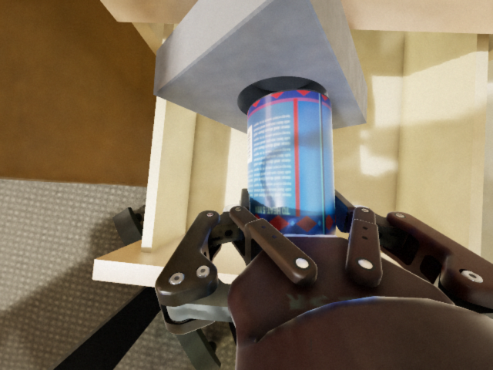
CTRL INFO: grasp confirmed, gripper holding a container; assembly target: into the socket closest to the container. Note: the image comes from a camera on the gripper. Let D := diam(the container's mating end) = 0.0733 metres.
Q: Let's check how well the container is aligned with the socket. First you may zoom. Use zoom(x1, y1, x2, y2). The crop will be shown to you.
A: zoom(200, 60, 440, 300)
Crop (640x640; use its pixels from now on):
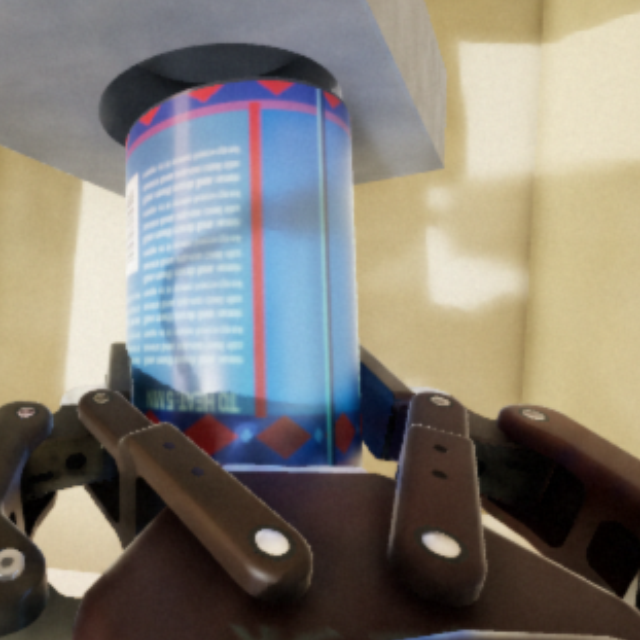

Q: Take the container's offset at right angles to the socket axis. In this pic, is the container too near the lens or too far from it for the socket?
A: Too far

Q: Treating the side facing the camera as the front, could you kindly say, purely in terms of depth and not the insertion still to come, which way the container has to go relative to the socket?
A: Toward the front

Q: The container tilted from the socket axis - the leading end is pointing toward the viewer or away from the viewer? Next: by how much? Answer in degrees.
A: away, 1°

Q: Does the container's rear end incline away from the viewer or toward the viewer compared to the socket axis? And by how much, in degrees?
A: toward, 1°
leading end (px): (232, 140)
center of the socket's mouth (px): (214, 119)
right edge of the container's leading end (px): (345, 130)
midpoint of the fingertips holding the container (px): (226, 357)
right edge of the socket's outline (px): (338, 114)
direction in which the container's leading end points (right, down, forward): [0.00, -1.00, 0.07]
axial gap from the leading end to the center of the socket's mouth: 2.6 mm
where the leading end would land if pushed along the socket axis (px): (232, 132)
